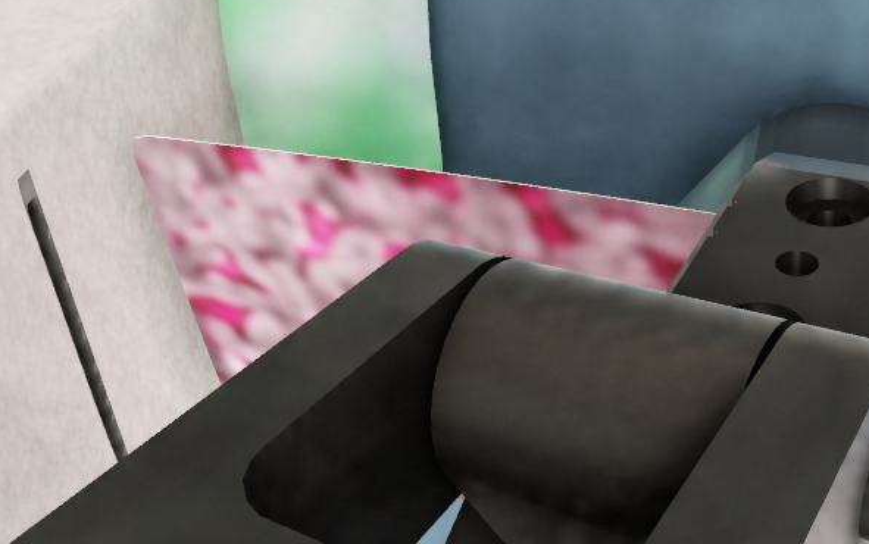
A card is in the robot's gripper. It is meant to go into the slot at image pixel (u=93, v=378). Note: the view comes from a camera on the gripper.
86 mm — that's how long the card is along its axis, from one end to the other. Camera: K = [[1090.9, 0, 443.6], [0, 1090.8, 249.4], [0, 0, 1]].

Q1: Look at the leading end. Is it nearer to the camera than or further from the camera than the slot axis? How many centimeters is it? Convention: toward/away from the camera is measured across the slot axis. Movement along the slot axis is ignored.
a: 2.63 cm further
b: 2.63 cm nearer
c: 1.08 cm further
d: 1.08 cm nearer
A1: c
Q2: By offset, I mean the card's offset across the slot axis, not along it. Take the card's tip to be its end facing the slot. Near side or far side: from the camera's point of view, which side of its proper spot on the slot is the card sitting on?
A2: Far side
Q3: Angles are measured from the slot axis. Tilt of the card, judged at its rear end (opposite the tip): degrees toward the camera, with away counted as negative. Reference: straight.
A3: 10°
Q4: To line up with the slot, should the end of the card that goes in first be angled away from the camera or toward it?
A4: toward
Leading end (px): (190, 304)
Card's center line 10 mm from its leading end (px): (249, 317)
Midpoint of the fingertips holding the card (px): (849, 463)
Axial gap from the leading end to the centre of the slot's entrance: 0.54 cm
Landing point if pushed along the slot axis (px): (157, 297)
